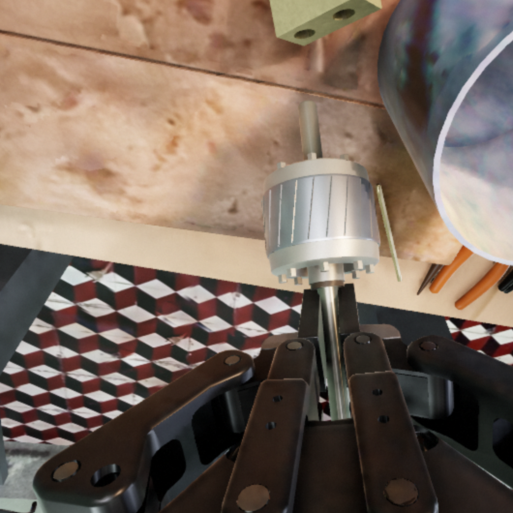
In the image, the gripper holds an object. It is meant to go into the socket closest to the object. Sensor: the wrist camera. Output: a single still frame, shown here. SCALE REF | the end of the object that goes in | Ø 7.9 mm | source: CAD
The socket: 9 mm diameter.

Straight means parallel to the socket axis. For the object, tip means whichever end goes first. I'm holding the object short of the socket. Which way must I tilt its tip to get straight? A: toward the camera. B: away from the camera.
A
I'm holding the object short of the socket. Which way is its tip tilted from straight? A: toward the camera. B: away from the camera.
B
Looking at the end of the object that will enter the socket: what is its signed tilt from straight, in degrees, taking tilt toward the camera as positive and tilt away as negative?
-17°
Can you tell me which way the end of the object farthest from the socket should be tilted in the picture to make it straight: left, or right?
Right
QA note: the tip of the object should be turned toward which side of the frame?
Left
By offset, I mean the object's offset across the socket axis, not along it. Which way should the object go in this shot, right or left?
It should go right.
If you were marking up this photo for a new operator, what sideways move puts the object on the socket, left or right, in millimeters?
Right, 4 mm
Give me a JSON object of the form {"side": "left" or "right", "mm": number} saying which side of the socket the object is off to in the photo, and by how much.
{"side": "left", "mm": 4}
